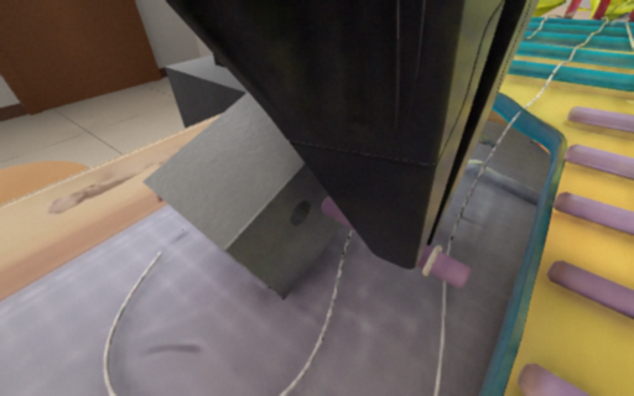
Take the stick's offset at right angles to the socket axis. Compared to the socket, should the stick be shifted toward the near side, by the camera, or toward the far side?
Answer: Toward the near side, 3 mm.

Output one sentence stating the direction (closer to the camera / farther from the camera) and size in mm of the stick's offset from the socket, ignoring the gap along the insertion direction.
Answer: The stick is 3 mm farther from the camera.

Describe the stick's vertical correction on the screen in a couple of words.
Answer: Move it down
